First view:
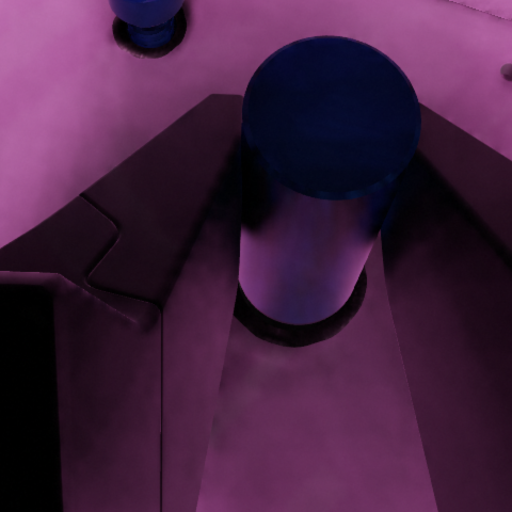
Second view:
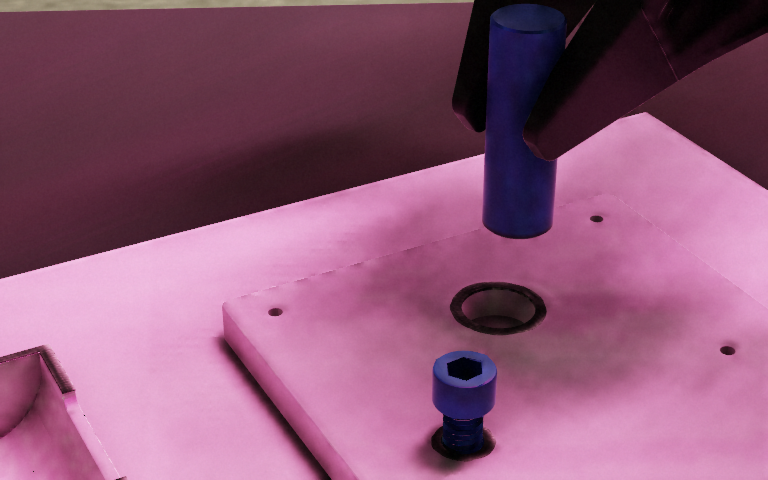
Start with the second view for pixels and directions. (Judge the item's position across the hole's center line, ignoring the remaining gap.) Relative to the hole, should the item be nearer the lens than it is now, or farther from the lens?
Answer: Nearer
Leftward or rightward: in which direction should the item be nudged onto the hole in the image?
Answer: Leftward
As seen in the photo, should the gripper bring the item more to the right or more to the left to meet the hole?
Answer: It should bring it more to the left.
